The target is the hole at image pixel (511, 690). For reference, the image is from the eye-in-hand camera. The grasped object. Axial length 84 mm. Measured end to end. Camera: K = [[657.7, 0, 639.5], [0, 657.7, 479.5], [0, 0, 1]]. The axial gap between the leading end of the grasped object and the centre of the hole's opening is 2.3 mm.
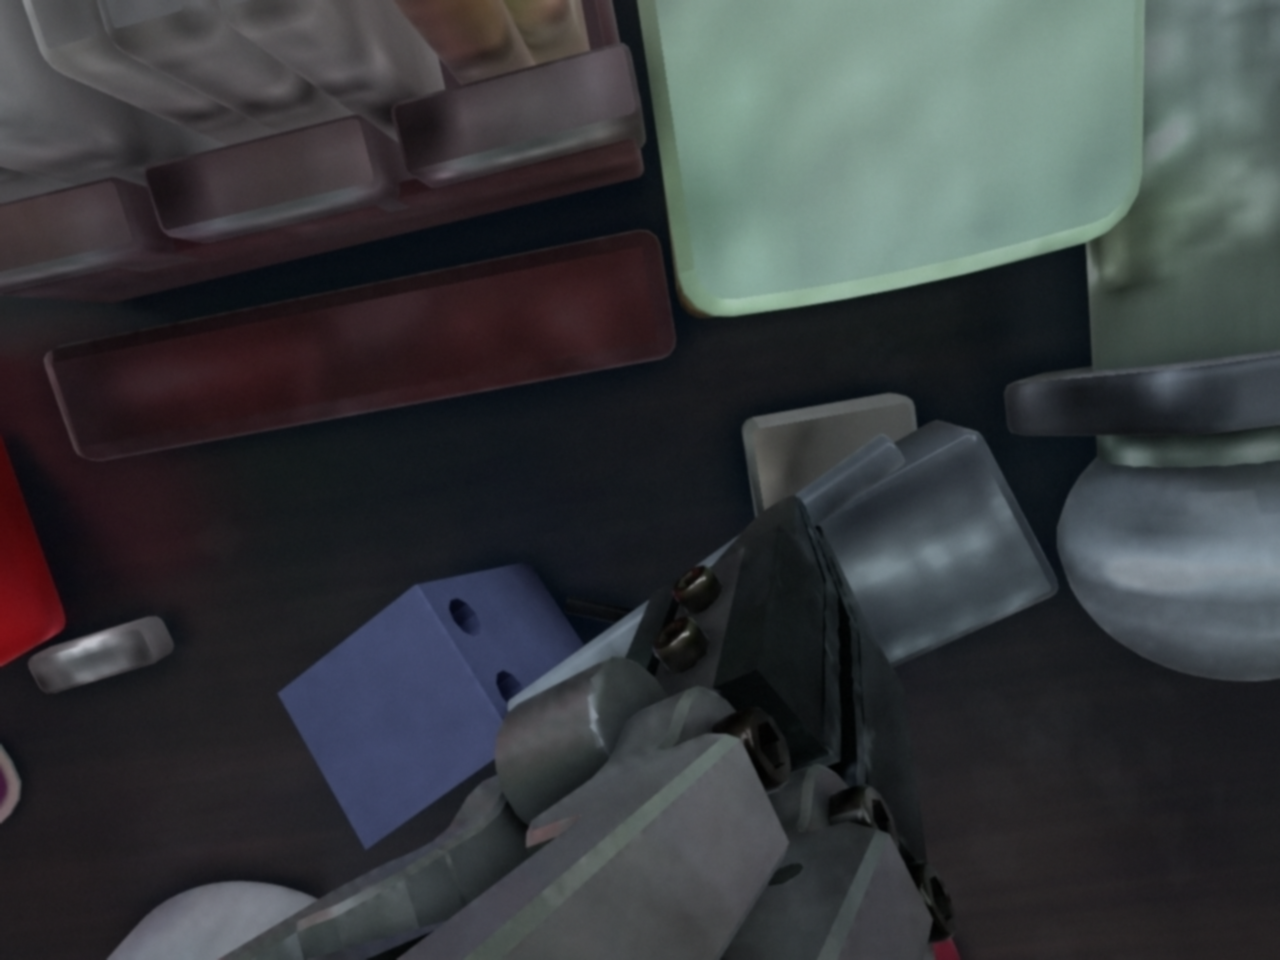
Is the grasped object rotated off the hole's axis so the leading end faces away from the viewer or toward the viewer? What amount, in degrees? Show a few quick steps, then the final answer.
Leading end at [517, 714]
50 mm back along its center line: [728, 564]
If it were straight, that would be at [728, 563]
The difference has a component of 0.6 px toward the viewer
At about 0.78 px/mm, that's 0.6 / 0.78 = 0.8 mm
Its back end leans asin(0.8 / 50) = 1° that way, so its leading end points away from the viewer
Answer: 1° away
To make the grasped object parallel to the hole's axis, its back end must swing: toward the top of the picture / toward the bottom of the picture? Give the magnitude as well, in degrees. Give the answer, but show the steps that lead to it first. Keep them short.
Leading end at [517, 714]
50 mm back along its center line: [728, 564]
If it were straight, that would be at [728, 563]
The difference has a component of 1.1 px toward the bottom of the picture
At about 5.73 px/mm, that's 1.1 / 5.73 = 0.2 mm
Its back end leans asin(0.2 / 50) = 0° that way
Answer: 0°
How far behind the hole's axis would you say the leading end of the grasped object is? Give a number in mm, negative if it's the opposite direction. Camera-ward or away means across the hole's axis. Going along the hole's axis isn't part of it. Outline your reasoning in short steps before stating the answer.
Leading end at [517, 714], hole at [511, 690]
Gap along the axis ≈ 2.3 mm
Pushed straight in, it lands at [508, 721]
Its miss has a component of 19.3 px toward the viewer
Scale that way ≈ 2.64 px/mm
Offset = 19.3 / 2.64 = 7.3 mm
Answer: -7.3
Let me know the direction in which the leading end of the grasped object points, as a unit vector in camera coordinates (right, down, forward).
[-0.78, 0.60, 0.18]
